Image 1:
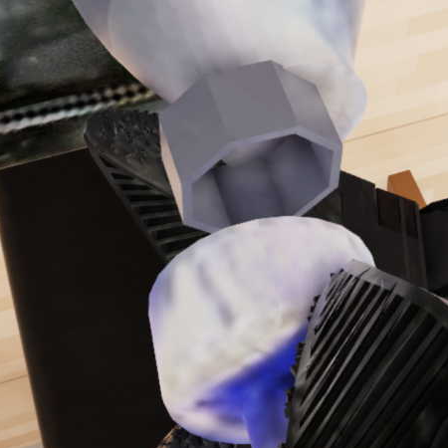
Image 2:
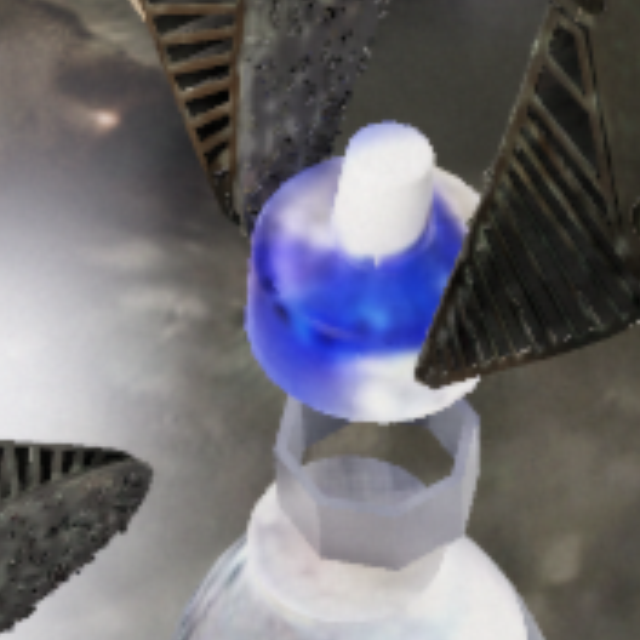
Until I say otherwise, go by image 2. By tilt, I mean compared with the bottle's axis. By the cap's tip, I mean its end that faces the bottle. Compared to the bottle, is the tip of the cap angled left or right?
Left.
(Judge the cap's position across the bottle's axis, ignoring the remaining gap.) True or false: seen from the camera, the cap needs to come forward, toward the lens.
True
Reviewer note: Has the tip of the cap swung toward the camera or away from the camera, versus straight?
The tip has swung 5° toward the camera.
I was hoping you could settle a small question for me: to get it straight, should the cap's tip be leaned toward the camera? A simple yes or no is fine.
No
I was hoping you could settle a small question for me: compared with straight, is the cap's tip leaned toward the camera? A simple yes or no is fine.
Yes
